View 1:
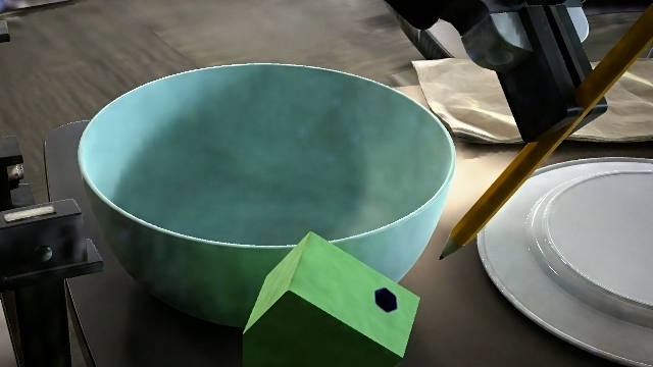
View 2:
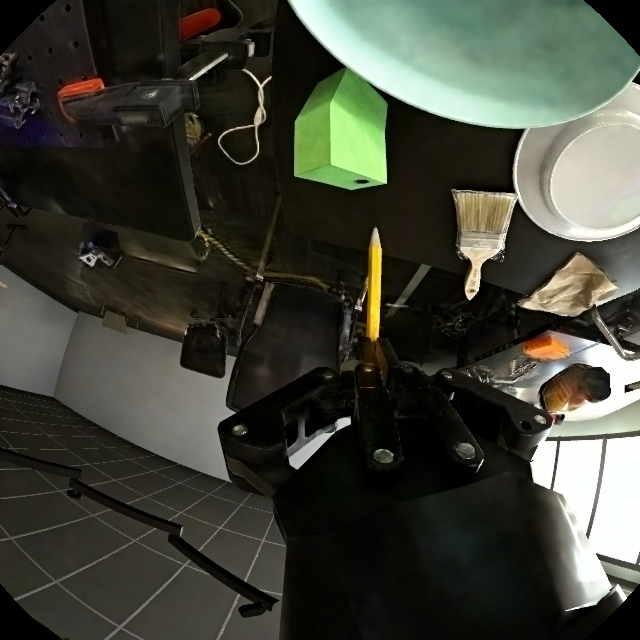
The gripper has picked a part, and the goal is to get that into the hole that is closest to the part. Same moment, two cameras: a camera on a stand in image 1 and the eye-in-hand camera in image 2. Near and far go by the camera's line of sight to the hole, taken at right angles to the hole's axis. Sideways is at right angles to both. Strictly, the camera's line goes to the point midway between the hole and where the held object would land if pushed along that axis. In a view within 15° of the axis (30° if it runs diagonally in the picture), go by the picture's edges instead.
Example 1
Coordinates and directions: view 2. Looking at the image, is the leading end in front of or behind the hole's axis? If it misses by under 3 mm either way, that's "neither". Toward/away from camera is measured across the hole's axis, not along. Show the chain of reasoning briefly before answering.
View 2: leading end at [375, 223], hole at [361, 181]
View 1: leading end at [439, 259], hole at [385, 300]
Let g be the gap along the axis, d the offset away from view 2's camera, and s the offset to the right in view 2
s ≈ 8.0 mm
In view 2 it looks 25.1 mm out along the axis: 0.96 g + 0.27 d - 0.01 s = 25.1
In view 1 it looks 1.6 mm across the axis (down is positive): 0.97 d + 0.23 s = 1.6
Solving: g = 26.3 mm, d = -0.2 mm
So: neither
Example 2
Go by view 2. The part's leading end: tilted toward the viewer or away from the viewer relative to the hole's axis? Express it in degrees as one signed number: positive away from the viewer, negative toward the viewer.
5
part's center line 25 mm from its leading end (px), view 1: [476, 218]
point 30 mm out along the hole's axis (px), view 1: [430, 260]
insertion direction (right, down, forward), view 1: [-0.48, 0.52, 0.71]
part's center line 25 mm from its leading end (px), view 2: [374, 265]
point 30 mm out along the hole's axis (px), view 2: [361, 229]
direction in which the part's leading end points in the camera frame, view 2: [0.02, -0.99, -0.12]
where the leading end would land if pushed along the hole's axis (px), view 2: [374, 181]
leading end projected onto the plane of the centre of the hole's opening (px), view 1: [400, 293]
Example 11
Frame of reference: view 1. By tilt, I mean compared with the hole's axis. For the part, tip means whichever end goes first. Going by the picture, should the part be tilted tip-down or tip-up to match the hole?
tip-up
